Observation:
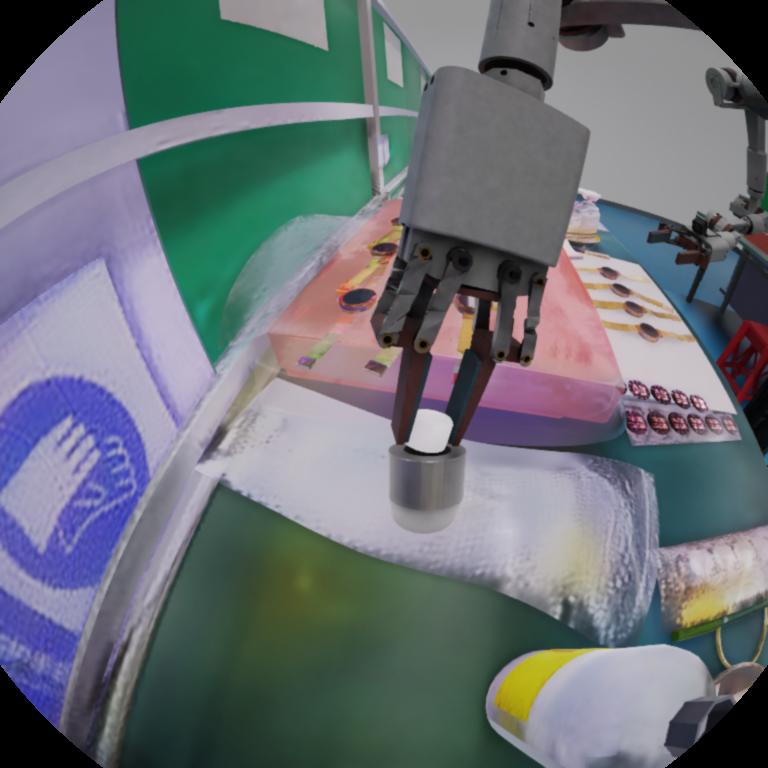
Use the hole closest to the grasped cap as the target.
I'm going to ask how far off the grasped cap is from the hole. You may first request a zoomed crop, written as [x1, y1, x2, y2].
[370, 390, 470, 490]
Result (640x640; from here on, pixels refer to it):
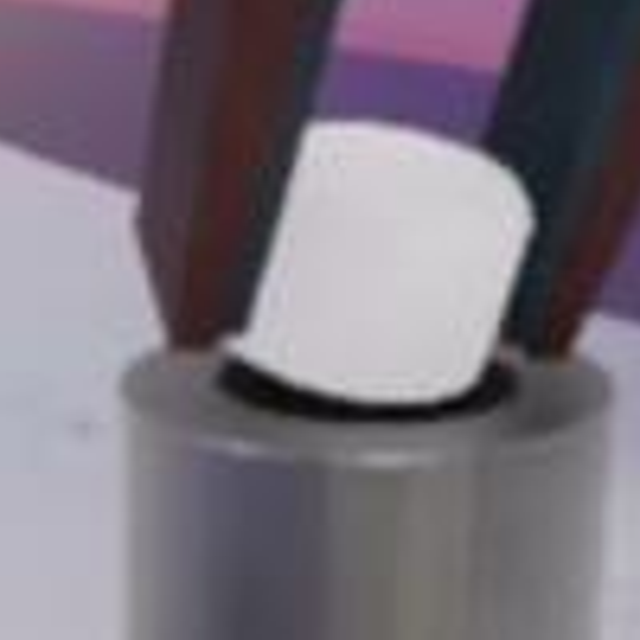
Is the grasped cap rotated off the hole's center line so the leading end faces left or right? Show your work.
Leading end at [348, 336]
10 mm back along its center line: [369, 247]
If it were straight, that would be at [350, 240]
The difference has a component of 19.0 px right
At about 10.01 px/mm, that's 19.0 / 10.01 = 1.9 mm
Its back end leans asin(1.9 / 10) = 11° that way, so its leading end points left
Answer: Left
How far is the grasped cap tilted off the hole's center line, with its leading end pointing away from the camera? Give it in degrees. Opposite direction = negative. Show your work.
If it were straight, the grasped cap would be seen about 75° from end-on
It's seen about 65° from end-on
Its back end leans 75 - 65 = 10° closer to the camera, so its leading end points farther from the camera
Answer: 10
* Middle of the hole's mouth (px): [367, 378]
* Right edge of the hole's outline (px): [521, 380]
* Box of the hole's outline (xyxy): [216, 339, 520, 424]
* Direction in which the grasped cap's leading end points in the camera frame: [-0.16, 0.95, 0.27]
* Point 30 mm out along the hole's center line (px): [372, 83]
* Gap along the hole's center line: 3.8 mm
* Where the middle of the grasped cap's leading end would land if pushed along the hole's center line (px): [347, 372]
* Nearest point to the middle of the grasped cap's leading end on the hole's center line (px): [368, 342]
